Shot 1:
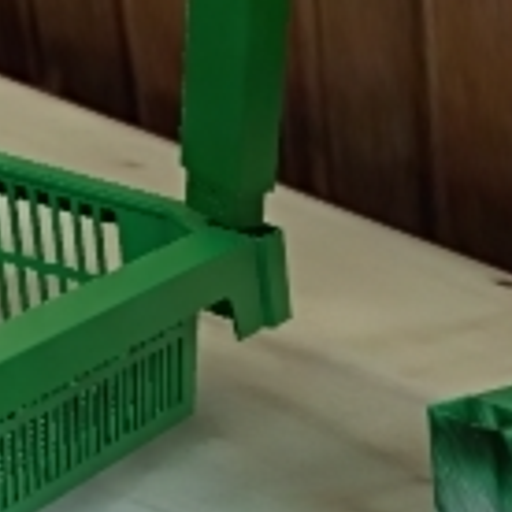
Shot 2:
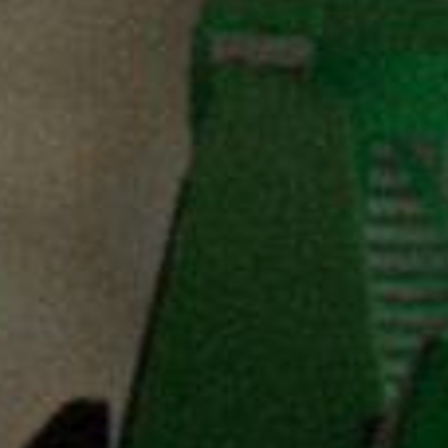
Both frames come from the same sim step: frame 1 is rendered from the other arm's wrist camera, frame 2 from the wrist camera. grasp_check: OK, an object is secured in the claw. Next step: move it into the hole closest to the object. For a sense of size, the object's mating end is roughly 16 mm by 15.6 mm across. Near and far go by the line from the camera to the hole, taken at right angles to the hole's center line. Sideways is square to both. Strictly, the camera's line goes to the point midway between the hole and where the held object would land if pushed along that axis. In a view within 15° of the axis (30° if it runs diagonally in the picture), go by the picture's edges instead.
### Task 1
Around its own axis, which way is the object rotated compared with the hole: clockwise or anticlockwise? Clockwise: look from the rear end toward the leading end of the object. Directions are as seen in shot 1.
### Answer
clockwise
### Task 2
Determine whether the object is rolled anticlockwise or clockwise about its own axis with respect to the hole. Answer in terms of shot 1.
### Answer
clockwise
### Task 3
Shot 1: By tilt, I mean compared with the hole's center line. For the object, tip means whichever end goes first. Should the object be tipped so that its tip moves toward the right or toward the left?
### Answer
Its tip should move toward the right.
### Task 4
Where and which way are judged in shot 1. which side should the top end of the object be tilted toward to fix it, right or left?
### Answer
left
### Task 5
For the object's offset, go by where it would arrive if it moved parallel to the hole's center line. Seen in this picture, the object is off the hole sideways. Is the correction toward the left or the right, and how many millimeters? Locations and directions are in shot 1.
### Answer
Toward the right, 4.9 mm
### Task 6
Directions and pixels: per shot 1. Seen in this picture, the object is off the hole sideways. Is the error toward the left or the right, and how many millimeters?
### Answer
Toward the left, 4.9 mm
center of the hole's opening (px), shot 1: [242, 225]
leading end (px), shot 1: [223, 215]
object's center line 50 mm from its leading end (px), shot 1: [234, 39]
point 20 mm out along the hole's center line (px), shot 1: [233, 152]
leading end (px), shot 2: [267, 120]
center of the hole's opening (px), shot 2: [254, 85]
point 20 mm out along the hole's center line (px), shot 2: [249, 148]
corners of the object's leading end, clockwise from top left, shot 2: [231, 53], [334, 85], [302, 185], [199, 154]
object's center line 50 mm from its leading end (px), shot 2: [259, 237]
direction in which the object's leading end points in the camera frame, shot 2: [0.02, -0.13, 0.99]
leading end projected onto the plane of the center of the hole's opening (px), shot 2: [267, 114]
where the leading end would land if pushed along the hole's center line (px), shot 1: [224, 222]
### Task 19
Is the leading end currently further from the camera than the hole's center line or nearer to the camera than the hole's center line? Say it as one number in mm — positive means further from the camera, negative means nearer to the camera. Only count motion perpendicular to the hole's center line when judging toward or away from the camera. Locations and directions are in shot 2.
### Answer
4.4
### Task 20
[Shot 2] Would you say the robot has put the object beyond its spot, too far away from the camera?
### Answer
Yes
